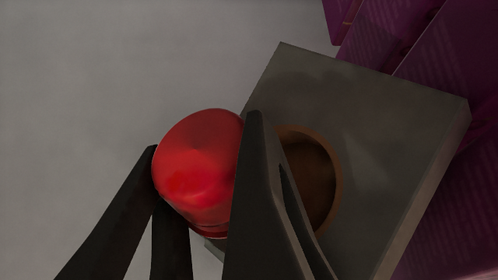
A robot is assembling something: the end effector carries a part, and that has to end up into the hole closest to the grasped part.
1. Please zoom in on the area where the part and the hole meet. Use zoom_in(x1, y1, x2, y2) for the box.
zoom_in(140, 40, 380, 280)
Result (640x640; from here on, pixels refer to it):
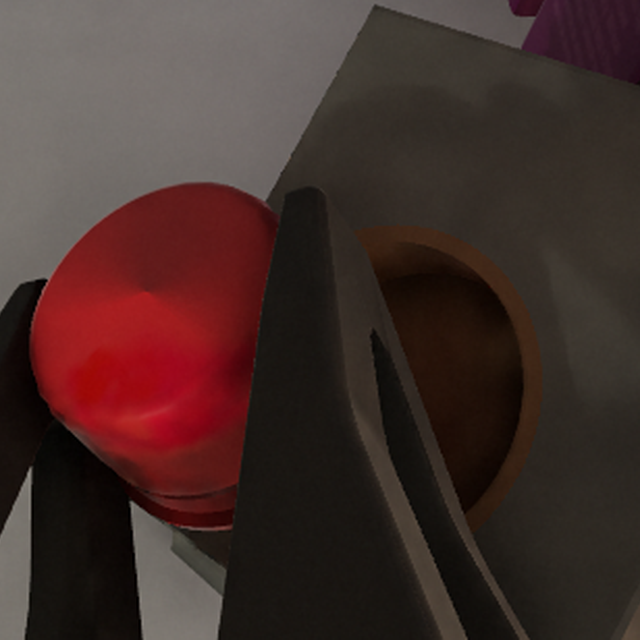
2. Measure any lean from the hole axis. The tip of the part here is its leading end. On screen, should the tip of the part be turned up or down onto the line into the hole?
up
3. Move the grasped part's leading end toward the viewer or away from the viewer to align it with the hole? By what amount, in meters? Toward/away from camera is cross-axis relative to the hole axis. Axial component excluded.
0.0050 m toward
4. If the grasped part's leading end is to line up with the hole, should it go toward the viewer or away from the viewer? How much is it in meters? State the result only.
0.0050 m toward
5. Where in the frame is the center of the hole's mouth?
(368, 392)
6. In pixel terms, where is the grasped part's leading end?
(242, 394)
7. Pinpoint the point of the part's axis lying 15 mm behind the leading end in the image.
(176, 324)
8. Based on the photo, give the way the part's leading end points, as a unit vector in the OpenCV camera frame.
[0.42, 0.55, 0.72]
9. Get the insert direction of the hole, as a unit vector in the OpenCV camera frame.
[0.49, 0.32, 0.81]
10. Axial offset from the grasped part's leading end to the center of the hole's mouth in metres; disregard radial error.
0.0164 m
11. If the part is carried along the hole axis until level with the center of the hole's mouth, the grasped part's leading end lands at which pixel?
(312, 426)
